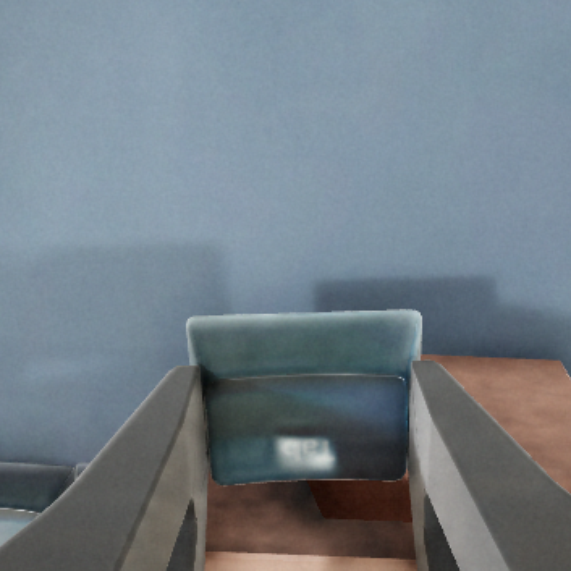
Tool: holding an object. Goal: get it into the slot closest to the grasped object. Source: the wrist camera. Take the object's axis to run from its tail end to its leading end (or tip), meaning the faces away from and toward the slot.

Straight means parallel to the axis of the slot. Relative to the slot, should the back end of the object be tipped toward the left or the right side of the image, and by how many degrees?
Toward the right side, 4 degrees

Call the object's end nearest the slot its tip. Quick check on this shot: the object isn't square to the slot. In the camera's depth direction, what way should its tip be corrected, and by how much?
Toward the camera, 3°

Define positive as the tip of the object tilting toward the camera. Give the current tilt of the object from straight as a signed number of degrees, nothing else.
-3

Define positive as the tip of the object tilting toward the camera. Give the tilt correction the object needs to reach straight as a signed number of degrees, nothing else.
3

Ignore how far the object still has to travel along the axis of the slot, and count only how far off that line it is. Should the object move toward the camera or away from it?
away

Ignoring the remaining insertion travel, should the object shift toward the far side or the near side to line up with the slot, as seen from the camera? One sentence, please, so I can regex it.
It should shift toward the far side.

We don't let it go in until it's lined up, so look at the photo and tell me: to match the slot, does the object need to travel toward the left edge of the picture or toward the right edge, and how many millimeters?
Toward the right edge, 13.8 mm
